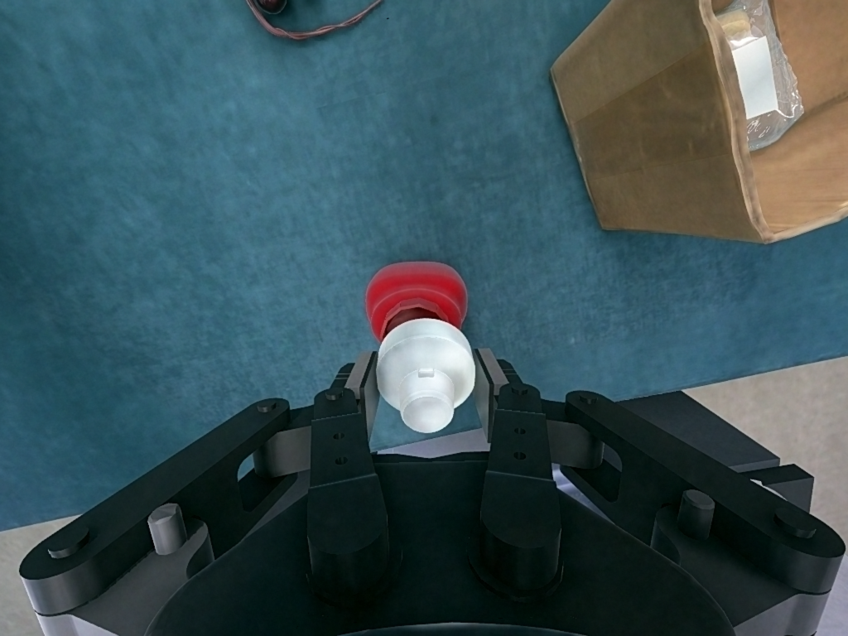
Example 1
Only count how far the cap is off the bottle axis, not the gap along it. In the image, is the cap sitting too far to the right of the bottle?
Yes

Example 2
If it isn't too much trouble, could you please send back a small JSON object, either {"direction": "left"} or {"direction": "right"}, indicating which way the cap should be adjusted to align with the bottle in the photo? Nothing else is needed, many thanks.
{"direction": "left"}

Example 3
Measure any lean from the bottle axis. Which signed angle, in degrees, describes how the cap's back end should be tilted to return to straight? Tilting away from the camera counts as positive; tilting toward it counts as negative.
-12.3°

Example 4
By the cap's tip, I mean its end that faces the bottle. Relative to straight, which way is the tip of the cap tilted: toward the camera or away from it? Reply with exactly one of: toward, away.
toward

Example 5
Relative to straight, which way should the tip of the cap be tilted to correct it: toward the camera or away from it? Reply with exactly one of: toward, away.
away

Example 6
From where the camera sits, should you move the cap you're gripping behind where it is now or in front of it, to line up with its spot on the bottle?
In front
